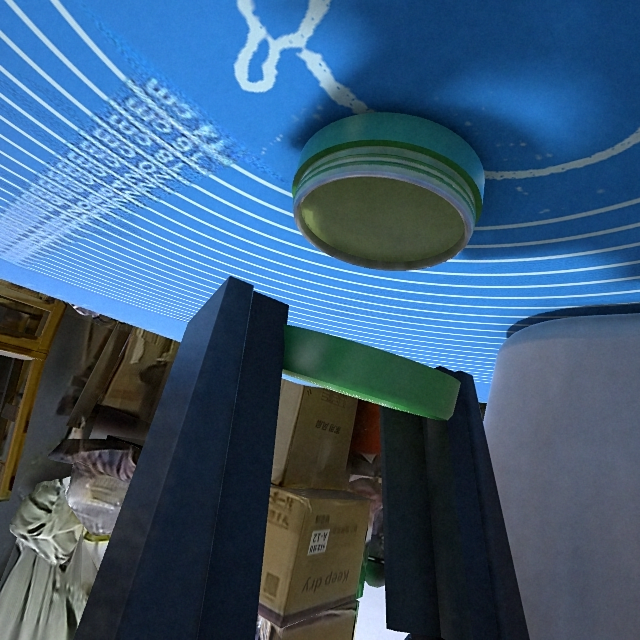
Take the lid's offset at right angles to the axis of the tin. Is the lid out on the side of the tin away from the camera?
Yes
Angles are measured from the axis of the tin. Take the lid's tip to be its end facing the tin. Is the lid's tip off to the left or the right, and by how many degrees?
The right, 5.9°
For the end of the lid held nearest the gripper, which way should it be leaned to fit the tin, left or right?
right
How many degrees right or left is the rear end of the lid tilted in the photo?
5.9° left.
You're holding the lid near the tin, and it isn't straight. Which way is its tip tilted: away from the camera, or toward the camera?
toward
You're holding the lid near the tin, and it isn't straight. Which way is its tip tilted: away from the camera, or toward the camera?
toward
